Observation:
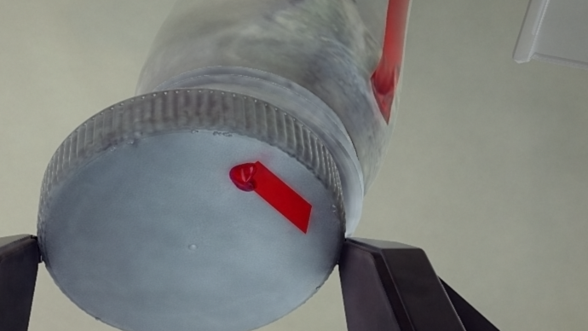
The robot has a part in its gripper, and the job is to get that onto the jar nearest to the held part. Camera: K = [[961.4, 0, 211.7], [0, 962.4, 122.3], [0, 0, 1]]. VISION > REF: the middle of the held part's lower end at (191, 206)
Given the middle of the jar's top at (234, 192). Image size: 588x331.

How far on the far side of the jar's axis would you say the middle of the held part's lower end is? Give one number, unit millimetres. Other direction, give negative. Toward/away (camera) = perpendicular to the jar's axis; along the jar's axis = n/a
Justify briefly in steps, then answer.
Leading end at (191, 206), jar at (234, 192)
Gap along the axis ≈ 10.8 mm
Pushed straight on, it lands at (207, 165)
Its miss has a component of 15.4 px nearer to the camera
Scale that way ≈ 4.05 px/mm
Offset = 15.4 / 4.05 = 3.8 mm
Final answer: -3.8

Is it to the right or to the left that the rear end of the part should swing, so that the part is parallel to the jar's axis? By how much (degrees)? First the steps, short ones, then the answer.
Leading end at (191, 206)
10 mm back along its center line: (192, 249)
If it were straight, that would be at (175, 248)
The difference has a component of 17.0 px to the right
At about 6.2 px/mm, that's 17.0 / 6.2 = 2.7 mm
Its rear end leans asin(2.7 / 10) = 16° that way, so its leading end points to the left
Final answer: Left, 16 deg

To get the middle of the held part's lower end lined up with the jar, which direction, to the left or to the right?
Right

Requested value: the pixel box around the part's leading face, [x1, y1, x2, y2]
[40, 86, 341, 305]

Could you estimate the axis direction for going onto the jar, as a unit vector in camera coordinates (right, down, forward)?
[0.25, -0.60, 0.76]

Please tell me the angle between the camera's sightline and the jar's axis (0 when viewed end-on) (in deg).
44 deg

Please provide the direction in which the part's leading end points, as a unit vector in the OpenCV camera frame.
[-0.03, -0.62, 0.78]

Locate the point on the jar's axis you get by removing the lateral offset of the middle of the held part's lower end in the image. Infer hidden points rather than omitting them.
(219, 233)

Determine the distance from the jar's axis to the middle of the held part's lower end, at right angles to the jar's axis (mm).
7.2 mm
